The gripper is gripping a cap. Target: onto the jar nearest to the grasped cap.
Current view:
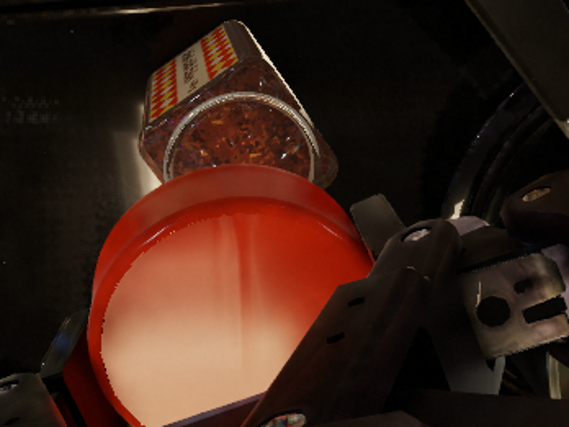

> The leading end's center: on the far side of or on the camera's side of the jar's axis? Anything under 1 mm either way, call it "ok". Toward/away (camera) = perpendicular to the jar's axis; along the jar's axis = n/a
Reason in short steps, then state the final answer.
Leading end at [232, 292], jar at [247, 187]
Gap along the axis ≈ 103.8 mm
Pushed straight on, it lands at [210, 153]
Its miss has a component of 41.6 px towards the camera
Scale that way ≈ 2.96 px/mm
Offset = 41.6 / 2.96 = 14.1 mm
=> camera's side
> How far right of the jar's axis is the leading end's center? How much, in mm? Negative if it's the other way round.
-9.2
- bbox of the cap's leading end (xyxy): [93, 162, 366, 407]
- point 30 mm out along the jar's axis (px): [256, 220]
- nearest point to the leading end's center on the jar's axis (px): [288, 341]
